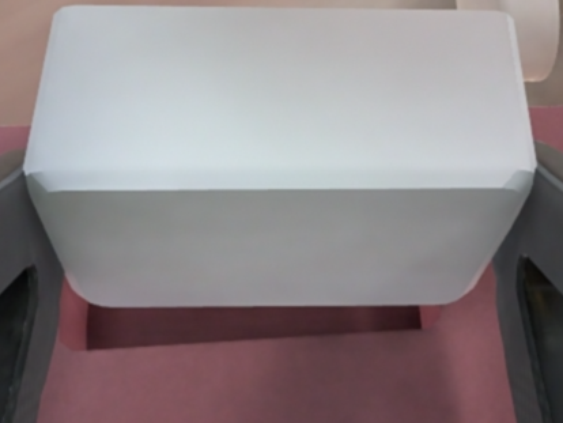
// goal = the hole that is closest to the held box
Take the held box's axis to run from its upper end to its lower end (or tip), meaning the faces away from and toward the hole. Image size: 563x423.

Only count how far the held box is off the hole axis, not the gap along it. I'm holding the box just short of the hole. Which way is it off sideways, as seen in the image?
Right.
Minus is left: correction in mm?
-4.7 mm
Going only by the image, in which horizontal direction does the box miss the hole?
Rightward
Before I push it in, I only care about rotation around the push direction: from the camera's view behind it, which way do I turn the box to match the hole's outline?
Counterclockwise
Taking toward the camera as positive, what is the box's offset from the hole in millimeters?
2.4 mm
